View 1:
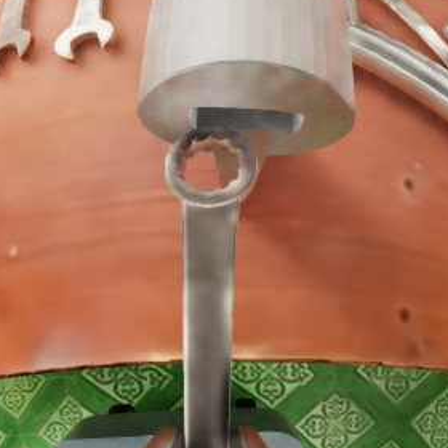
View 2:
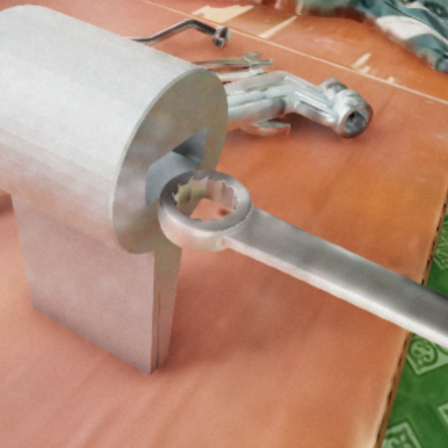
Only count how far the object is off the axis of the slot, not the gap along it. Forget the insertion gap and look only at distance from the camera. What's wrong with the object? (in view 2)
Too close to the camera.
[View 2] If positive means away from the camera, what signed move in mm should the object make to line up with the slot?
+4 mm
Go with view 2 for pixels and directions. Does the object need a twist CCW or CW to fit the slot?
It needs a 5.5° twist CW.
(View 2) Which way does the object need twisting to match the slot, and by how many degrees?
Clockwise, 5.5°
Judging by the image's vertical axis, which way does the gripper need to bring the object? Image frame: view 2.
Up
